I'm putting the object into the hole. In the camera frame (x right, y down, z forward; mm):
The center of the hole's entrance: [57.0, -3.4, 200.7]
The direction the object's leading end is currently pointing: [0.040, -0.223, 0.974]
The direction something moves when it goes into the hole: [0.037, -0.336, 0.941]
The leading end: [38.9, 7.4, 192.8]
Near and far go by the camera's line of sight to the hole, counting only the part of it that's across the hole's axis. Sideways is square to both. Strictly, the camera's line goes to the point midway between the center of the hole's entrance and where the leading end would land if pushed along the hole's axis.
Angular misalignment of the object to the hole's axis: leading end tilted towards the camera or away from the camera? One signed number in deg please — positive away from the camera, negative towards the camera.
6
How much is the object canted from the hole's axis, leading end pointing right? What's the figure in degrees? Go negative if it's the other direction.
-3
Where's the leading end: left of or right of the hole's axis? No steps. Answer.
left
